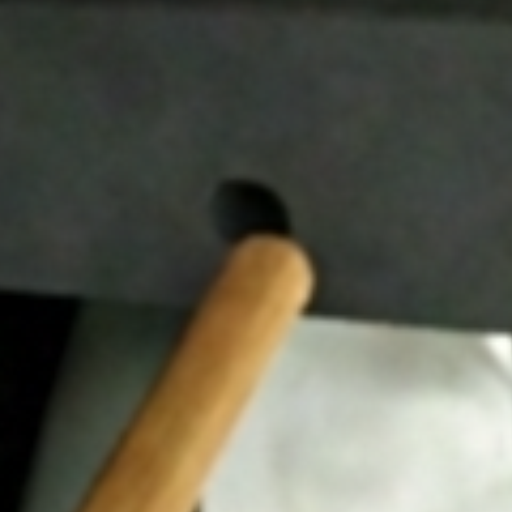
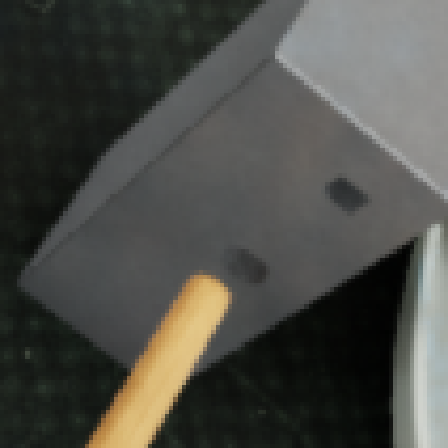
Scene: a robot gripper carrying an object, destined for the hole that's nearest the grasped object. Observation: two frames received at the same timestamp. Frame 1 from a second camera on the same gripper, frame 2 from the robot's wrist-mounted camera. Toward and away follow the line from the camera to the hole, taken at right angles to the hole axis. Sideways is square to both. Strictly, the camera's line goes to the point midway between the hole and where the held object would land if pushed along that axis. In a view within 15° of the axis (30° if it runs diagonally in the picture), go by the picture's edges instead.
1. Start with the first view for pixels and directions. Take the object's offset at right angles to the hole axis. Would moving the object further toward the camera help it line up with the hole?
No
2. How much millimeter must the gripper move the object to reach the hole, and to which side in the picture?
3 mm to the left
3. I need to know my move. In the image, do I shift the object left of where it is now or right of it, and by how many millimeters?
Left of it, 3 mm
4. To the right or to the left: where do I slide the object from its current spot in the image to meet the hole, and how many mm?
To the left, 3 mm
